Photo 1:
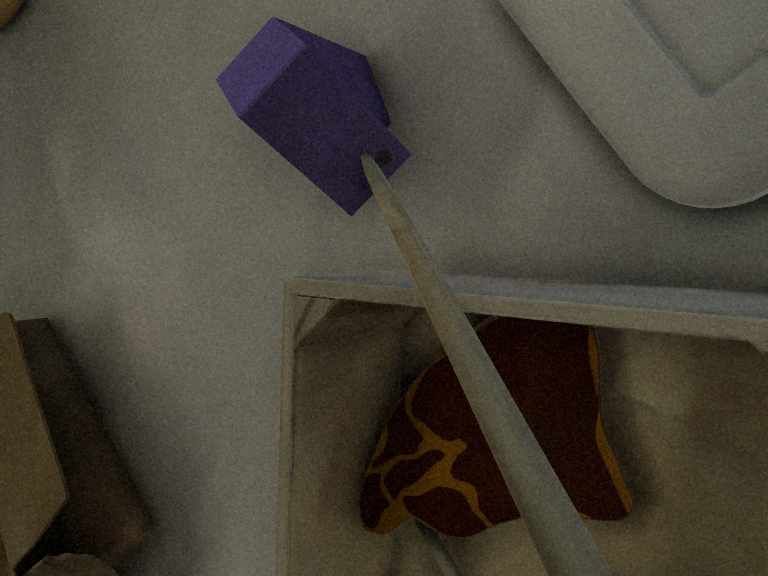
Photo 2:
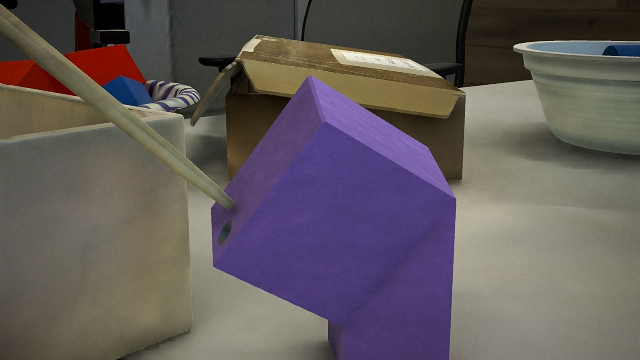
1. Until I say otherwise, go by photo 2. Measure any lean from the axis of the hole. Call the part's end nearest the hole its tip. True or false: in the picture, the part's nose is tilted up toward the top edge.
False
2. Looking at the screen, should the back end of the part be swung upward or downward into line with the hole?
downward
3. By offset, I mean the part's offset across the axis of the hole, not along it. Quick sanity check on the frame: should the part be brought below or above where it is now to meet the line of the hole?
Below
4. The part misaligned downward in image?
No
